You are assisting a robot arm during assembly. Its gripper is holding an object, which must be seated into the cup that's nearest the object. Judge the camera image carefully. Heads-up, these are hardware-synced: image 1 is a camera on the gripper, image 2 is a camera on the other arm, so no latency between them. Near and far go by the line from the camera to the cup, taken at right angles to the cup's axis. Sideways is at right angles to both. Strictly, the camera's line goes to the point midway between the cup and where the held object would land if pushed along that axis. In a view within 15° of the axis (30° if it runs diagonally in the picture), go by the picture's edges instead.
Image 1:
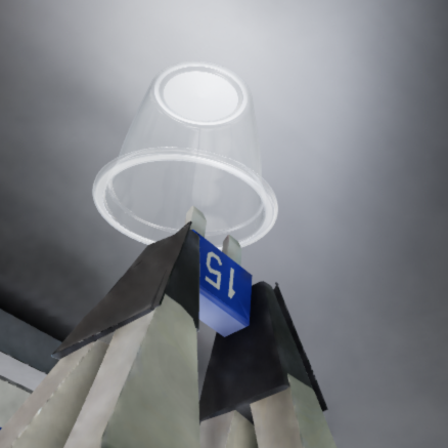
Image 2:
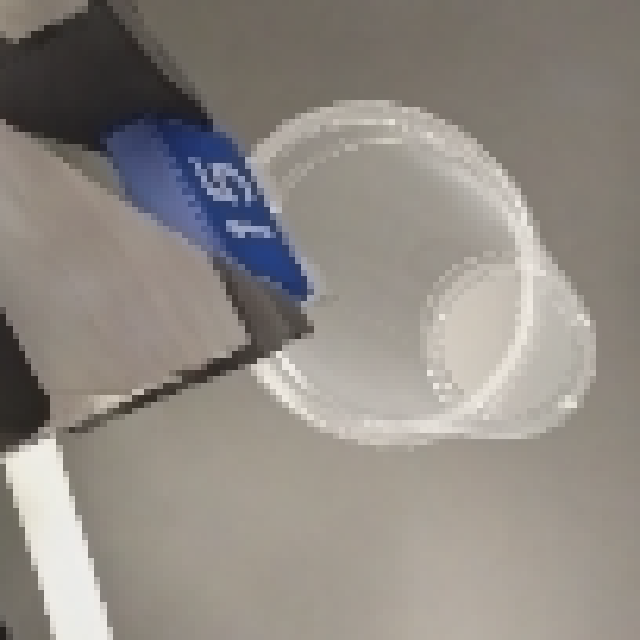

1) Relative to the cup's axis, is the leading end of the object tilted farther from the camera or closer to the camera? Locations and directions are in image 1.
farther
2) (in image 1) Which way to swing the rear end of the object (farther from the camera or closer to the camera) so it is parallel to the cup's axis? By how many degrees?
12 deg farther
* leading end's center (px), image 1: [215, 224]
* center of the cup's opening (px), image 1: [184, 208]
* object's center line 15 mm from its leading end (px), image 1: [209, 276]
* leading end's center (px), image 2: [306, 239]
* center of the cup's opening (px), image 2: [376, 274]
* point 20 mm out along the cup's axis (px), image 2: [279, 220]
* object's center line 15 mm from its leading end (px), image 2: [222, 221]
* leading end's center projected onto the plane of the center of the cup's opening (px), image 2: [321, 247]
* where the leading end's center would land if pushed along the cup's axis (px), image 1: [217, 212]
